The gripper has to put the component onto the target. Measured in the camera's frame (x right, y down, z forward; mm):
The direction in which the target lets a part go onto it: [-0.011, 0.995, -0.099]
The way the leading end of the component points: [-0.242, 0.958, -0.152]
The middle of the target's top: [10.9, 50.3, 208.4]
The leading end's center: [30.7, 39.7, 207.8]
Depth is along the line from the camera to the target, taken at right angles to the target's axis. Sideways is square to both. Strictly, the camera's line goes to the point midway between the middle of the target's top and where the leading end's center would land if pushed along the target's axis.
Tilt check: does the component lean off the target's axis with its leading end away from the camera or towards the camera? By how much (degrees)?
Towards, 5°
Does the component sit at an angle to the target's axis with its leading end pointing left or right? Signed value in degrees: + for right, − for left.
-13
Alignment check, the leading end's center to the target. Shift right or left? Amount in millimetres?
Left, 20 mm
